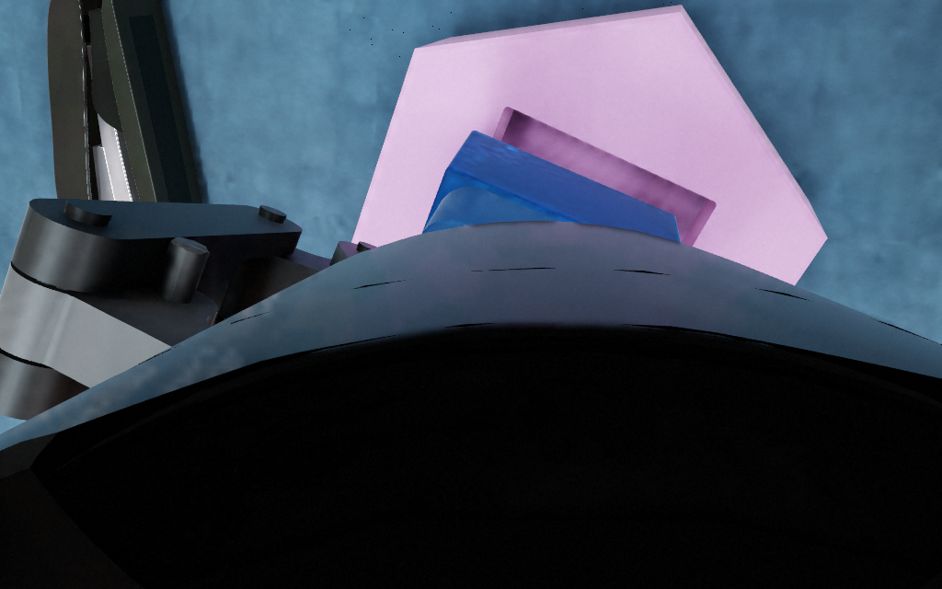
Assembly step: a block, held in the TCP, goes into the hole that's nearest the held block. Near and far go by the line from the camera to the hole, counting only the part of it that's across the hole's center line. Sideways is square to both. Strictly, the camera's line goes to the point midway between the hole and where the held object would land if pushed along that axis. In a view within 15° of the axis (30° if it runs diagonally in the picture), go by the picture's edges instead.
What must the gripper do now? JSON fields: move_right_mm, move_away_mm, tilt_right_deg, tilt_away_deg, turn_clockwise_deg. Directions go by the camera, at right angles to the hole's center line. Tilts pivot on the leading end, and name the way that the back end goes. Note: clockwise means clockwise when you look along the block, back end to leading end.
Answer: {"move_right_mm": 7.1, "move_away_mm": -3.4, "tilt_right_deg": -6, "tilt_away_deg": 0, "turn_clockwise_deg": 0}
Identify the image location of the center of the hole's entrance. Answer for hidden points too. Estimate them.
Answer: [562, 251]
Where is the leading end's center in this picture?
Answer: [531, 264]
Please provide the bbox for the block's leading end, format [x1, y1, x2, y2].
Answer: [404, 128, 677, 382]
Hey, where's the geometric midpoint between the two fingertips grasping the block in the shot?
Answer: [517, 337]
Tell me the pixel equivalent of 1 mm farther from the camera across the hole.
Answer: 2.9
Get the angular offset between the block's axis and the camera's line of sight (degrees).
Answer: 25
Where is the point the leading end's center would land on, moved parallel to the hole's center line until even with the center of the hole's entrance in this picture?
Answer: [538, 250]
